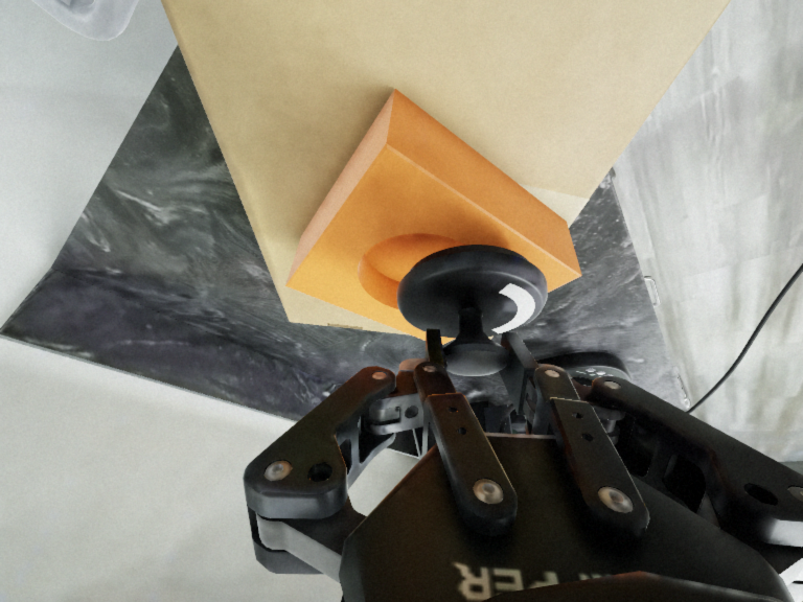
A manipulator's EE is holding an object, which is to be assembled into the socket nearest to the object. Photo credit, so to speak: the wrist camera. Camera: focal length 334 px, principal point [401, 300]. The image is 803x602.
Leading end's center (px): [468, 285]
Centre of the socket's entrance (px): [421, 279]
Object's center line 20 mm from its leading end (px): [470, 318]
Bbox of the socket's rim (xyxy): [357, 233, 486, 312]
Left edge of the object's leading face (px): [405, 286]
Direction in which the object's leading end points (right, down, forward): [0.05, -0.86, 0.50]
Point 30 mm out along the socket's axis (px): [419, 322]
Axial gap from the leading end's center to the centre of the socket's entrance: 15 mm
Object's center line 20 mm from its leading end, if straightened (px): [469, 317]
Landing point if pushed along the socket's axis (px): [467, 264]
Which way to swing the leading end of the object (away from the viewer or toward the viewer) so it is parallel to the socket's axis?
Away
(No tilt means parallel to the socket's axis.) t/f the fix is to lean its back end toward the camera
true
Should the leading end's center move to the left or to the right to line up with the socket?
Left
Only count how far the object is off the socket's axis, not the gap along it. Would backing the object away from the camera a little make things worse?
No
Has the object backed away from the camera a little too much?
No
